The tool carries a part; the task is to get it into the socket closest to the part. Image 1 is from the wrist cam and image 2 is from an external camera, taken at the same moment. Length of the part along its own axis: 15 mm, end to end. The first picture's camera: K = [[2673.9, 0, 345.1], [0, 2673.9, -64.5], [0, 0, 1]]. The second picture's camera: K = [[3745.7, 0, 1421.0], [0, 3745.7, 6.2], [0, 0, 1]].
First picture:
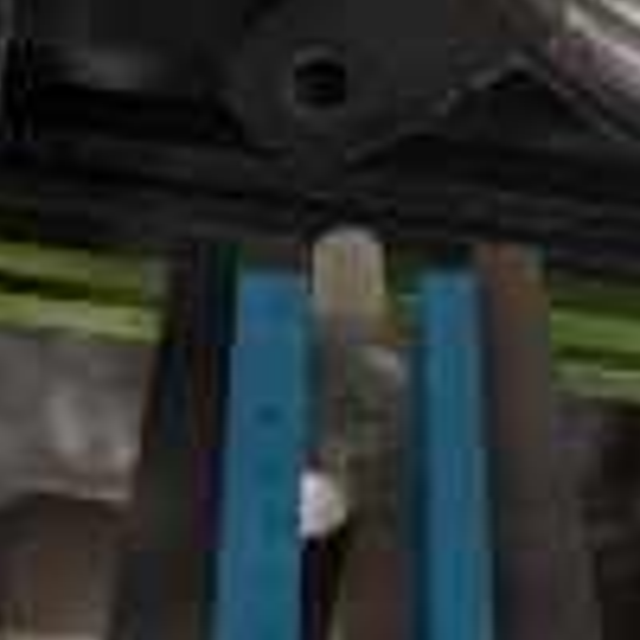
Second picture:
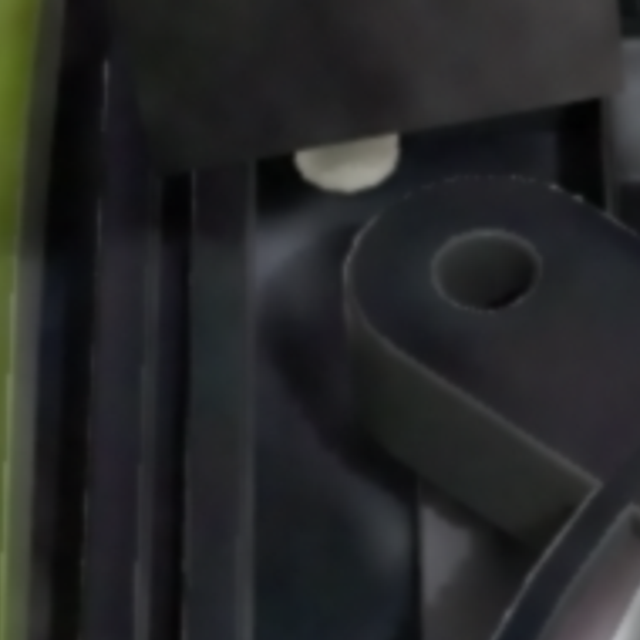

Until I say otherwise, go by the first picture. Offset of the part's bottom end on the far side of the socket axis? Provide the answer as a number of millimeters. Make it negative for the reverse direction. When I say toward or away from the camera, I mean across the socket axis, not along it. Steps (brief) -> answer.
The first picture: leading end at [348, 251], socket at [320, 85]
The second picture: leading end at [347, 161], socket at [486, 270]
Let g be the gap along the axis, d the offset away from the first picture's camera, and s the offset to the right in the first picture
s ≈ 1.8 mm
In the first picture it looks 10.0 mm out along the axis: 0.51 g + 0.86 d - 0.01 s = 10.0
In the second picture it looks 4.6 mm out along the axis: 0.67 g - 0.13 d - 0.73 s = 4.6
Solving: g = 9.9 mm, d = 5.8 mm
=> 5.8
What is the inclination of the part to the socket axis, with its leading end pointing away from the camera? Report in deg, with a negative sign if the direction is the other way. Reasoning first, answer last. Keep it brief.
Leading end at [348, 251]
10 mm back along its center line: [349, 349]
If it were straight, that would be at [347, 349]
The difference has a component of 0.5 px away from the camera
At about 14.24 px/mm, that's 0.5 / 14.24 = 0.0 mm
Its back end leans asin(0.0 / 10) = 0° that way
=> 0
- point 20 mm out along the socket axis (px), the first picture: [316, 265]
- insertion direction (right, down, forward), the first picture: [0.00, -0.46, 0.89]
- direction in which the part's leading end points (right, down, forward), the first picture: [-0.01, -0.46, 0.89]
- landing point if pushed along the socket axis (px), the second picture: [356, 324]
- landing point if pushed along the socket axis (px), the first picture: [348, 163]
